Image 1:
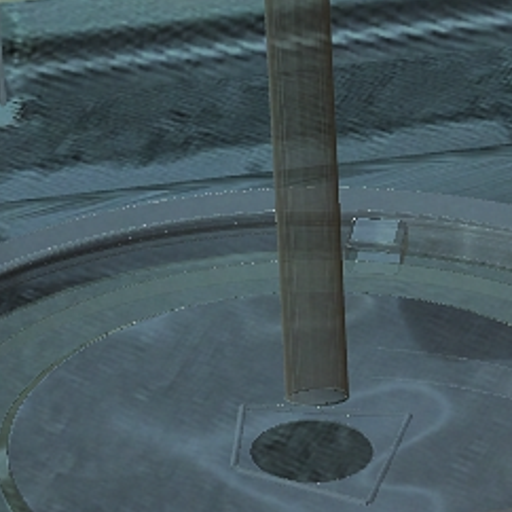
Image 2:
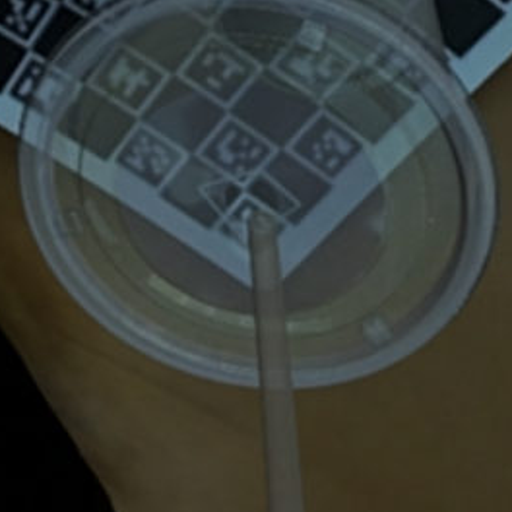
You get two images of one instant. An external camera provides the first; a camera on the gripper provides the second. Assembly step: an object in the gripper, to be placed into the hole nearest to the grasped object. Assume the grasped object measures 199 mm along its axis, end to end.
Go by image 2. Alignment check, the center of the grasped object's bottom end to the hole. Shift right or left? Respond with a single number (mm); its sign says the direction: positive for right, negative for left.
-4.1
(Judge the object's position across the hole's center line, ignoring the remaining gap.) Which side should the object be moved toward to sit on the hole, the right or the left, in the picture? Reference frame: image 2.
left
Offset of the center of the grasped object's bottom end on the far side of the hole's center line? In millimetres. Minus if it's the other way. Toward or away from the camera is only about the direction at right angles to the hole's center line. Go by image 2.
0.8
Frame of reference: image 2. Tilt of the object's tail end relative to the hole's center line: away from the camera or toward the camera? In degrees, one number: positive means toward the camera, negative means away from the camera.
-4.8
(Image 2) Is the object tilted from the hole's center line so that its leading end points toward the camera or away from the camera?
toward
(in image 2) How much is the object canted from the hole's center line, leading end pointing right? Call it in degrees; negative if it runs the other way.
-12.9
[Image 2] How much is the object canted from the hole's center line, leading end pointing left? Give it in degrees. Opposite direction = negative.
12.9
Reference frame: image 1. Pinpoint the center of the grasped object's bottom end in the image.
[317, 398]
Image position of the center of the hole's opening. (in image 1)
[328, 446]
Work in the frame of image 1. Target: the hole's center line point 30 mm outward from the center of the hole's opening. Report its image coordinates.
[318, 152]
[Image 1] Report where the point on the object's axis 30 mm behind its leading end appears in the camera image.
[300, 78]
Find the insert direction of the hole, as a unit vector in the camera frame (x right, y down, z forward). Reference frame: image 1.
[0.04, 0.86, 0.50]
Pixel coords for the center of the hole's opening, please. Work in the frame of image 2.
[245, 205]
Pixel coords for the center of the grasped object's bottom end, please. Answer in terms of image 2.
[261, 221]
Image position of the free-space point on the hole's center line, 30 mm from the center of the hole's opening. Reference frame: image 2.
[221, 283]
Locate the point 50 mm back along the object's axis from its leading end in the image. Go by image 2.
[276, 394]
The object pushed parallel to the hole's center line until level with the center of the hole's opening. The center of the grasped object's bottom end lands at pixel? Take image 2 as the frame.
[263, 214]
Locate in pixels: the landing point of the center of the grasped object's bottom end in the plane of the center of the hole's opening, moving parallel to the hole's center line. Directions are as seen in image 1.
[318, 424]
